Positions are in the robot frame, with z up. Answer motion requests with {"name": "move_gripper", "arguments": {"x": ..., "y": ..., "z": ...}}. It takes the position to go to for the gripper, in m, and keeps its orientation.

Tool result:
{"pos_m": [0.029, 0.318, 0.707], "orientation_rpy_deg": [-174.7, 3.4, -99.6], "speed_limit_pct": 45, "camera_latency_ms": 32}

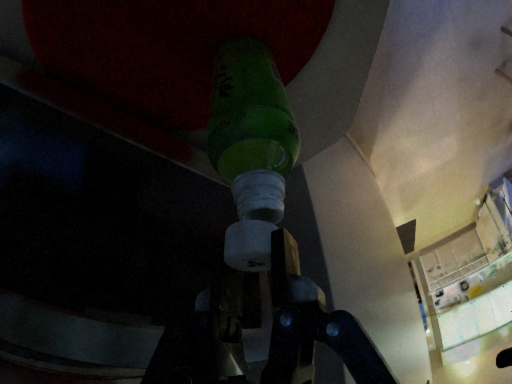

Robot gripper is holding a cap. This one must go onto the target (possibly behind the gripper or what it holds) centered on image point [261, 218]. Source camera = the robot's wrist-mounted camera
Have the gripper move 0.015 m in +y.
{"name": "move_gripper", "arguments": {"x": 0.029, "y": 0.333, "z": 0.707}}
